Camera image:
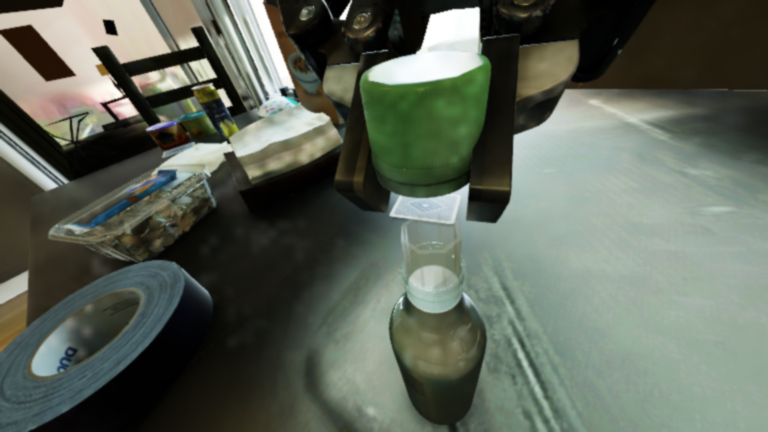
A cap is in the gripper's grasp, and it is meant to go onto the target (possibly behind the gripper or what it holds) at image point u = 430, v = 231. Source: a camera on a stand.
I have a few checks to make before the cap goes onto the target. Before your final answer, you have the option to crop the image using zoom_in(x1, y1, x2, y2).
zoom_in(320, 20, 670, 370)
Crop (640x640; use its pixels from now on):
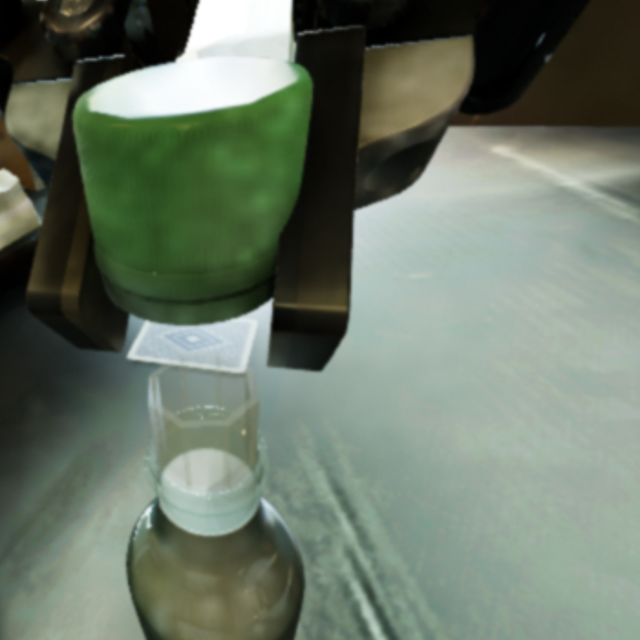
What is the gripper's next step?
Tilt the cap's tail end 2.9 deg further from the camera, pivoting on its bottom. Move the cap 3.6 mm further from the camera. Then guide it straight on.
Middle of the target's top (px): (202,386)
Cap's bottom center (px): (191,269)
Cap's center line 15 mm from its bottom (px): (188,159)
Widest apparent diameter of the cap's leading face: 184 px
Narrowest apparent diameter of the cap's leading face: 100 px
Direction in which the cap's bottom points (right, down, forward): [0.14, 0.72, 0.68]
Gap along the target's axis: 26.1 mm
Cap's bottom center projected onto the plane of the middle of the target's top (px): (200,400)
